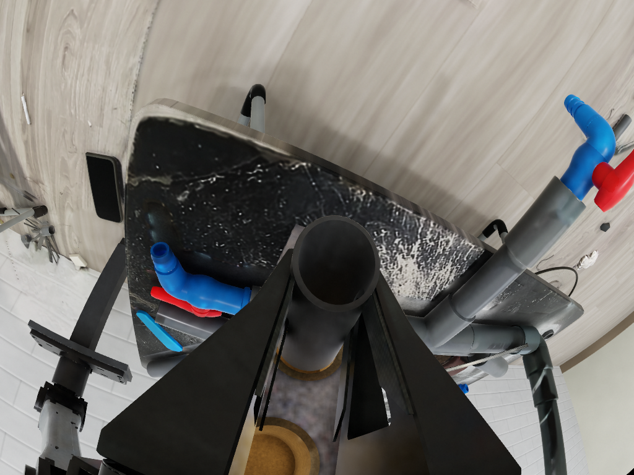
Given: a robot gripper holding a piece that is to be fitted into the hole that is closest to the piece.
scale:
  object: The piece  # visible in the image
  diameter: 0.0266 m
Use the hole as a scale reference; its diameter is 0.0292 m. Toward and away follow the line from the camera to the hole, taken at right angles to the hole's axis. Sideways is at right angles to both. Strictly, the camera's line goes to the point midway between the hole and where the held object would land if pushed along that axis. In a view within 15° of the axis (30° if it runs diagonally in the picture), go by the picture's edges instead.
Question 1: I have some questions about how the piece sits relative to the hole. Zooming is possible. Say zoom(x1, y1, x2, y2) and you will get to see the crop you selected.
zoom(220, 210, 440, 430)
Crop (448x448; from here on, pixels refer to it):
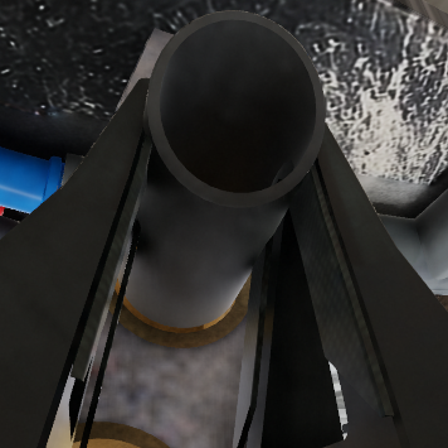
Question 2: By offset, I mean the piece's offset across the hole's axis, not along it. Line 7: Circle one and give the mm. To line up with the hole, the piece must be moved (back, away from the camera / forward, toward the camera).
Back, away from the camera, 1.7 mm
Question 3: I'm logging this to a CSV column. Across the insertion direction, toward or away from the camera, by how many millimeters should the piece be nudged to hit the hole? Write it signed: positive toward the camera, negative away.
-1.7
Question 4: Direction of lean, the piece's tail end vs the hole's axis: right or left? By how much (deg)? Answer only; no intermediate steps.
Left, 4°
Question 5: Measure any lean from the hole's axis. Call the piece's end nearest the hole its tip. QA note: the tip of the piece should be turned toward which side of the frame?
Left
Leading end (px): (179, 270)
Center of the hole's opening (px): (176, 271)
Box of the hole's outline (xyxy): [110, 214, 239, 332]
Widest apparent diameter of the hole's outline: 132 px
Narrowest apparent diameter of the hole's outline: 114 px
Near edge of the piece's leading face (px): (151, 320)
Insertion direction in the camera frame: [-0.25, 0.71, 0.66]
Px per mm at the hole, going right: 4.5
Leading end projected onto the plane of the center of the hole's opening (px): (175, 278)
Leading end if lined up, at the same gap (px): (180, 263)
